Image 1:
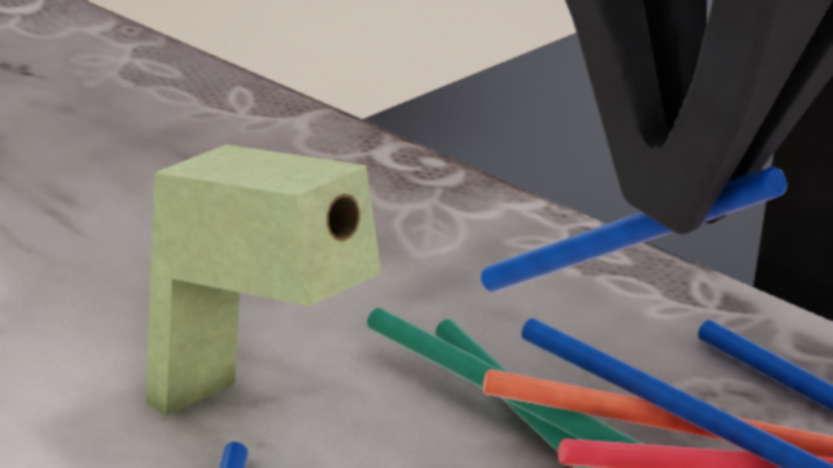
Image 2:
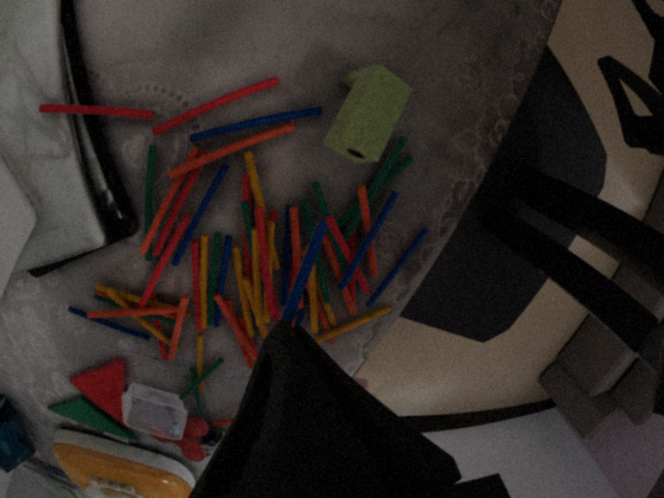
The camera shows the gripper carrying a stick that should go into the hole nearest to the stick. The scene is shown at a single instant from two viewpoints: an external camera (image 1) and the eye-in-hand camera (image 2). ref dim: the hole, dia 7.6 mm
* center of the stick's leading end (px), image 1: [490, 279]
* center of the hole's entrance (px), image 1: [343, 217]
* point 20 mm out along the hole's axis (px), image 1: [422, 230]
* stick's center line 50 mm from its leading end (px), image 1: [673, 216]
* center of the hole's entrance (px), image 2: [355, 153]
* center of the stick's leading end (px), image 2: [323, 222]
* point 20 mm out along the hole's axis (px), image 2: [334, 196]
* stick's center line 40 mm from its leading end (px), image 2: [290, 308]
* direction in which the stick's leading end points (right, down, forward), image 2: [0.32, -0.89, 0.31]
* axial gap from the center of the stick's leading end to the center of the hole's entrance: 31 mm
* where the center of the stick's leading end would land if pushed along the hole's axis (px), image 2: [353, 158]
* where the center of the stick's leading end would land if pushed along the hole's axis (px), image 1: [363, 256]

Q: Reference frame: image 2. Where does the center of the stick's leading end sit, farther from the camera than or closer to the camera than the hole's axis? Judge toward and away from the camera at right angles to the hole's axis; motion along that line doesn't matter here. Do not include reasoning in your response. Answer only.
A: farther

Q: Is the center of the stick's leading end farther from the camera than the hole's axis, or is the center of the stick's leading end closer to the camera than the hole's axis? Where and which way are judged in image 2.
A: farther

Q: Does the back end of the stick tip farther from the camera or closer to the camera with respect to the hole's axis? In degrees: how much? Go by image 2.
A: closer, 22 degrees

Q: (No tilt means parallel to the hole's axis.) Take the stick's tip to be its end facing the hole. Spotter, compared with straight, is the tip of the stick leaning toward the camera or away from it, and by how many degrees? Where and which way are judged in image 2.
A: Away from the camera, 22°

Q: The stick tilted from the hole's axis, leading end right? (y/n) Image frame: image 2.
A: no

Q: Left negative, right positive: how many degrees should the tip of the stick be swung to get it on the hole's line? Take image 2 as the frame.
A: 4°

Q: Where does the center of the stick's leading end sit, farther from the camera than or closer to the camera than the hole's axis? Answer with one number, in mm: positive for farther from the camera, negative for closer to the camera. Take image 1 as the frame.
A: 7

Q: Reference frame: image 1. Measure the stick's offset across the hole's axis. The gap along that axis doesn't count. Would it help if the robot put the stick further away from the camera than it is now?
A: No

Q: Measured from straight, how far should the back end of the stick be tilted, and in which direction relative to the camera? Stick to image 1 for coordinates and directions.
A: 13°, away from the camera

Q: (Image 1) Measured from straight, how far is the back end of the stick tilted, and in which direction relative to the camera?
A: 13°, toward the camera
